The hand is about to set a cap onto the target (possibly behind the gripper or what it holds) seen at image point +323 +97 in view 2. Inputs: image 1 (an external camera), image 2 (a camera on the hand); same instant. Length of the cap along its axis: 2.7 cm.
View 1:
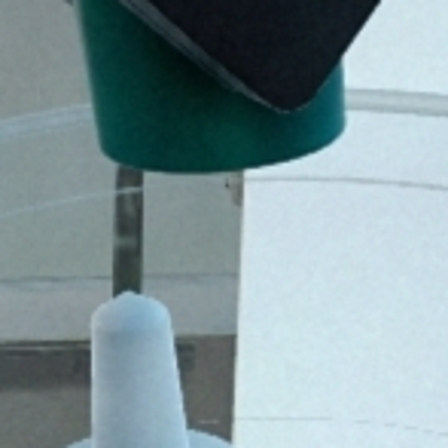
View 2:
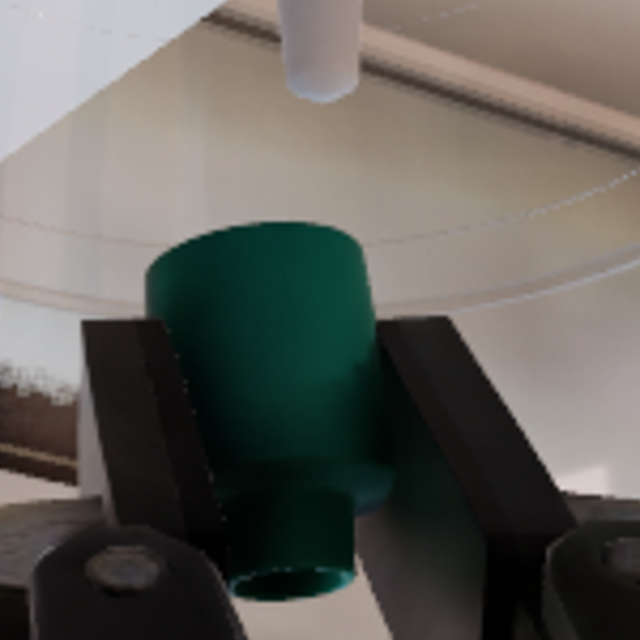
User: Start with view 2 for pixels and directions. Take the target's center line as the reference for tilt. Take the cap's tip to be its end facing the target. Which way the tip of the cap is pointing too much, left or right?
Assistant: It points too much to the left.
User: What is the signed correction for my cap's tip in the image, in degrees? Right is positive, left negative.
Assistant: 4°
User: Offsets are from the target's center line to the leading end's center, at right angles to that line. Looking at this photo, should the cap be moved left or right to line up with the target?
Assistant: It should be moved right.
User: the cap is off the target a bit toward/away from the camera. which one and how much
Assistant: away, 5.0 mm
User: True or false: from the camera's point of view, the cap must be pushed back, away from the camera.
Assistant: False
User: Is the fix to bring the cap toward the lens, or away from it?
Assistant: Toward the lens, 5.0 mm.
